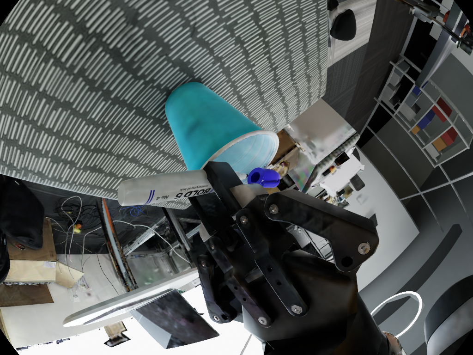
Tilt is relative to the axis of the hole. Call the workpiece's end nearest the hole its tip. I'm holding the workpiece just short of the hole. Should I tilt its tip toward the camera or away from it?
Toward the camera.

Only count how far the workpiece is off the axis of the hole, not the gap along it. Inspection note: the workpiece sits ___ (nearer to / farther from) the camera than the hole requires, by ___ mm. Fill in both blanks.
Farther from, 1.9 mm

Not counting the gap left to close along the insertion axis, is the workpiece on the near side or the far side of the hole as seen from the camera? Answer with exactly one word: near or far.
far

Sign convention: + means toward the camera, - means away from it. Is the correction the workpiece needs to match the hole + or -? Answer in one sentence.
The correction is +.

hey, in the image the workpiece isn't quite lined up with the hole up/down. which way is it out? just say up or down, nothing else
up

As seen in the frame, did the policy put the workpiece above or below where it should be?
Above

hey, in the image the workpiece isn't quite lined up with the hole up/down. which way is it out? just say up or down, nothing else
up

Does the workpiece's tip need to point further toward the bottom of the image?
Yes

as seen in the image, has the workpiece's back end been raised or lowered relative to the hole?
it's been lowered.
